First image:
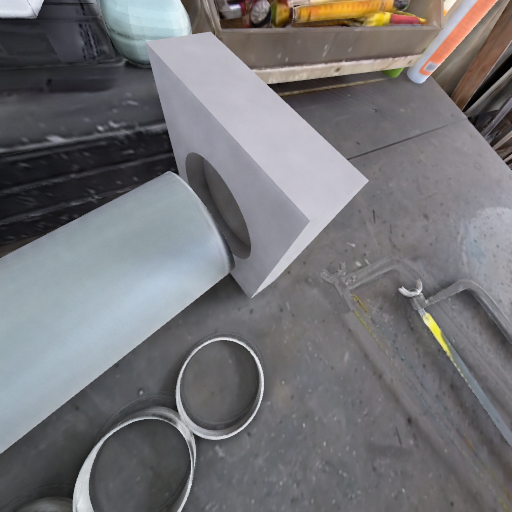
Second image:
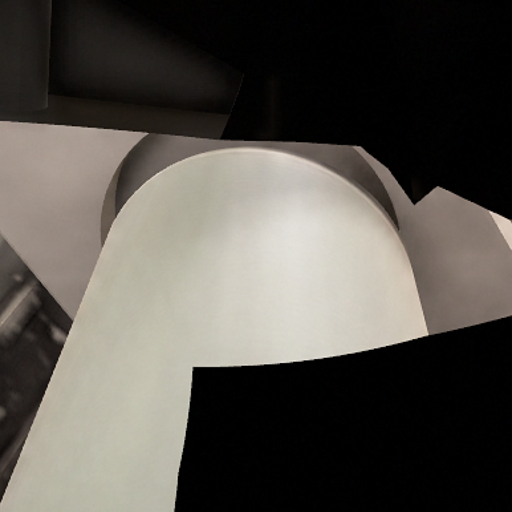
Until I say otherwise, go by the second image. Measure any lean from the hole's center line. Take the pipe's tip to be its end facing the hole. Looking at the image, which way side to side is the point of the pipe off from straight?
Left

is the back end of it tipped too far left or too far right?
right

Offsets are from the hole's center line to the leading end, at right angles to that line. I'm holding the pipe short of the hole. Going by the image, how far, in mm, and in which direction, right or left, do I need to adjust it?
4 mm, left

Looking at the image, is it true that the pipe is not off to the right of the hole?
No

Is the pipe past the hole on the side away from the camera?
Yes

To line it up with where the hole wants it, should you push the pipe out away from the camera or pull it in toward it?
Pull in

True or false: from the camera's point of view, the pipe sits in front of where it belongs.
False
